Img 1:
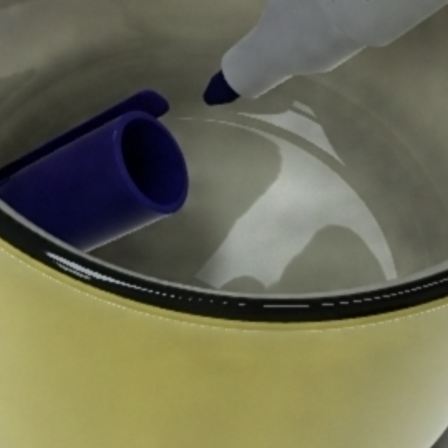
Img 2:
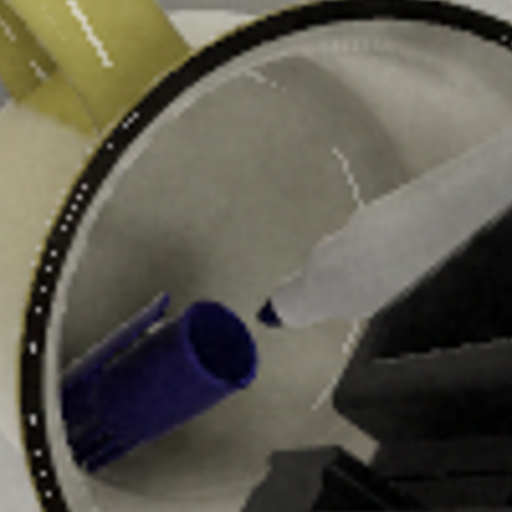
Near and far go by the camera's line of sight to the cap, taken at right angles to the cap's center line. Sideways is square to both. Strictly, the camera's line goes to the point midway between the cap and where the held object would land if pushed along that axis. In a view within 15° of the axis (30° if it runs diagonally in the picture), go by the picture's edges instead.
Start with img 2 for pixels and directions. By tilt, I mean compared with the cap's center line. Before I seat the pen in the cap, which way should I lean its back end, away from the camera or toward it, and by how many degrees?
Away from the camera, by 9 degrees.
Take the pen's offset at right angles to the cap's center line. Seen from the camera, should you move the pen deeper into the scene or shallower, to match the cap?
Deeper
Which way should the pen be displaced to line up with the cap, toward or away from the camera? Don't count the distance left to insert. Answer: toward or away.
away
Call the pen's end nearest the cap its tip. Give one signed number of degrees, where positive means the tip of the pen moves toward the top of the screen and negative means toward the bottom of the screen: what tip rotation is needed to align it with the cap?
-5
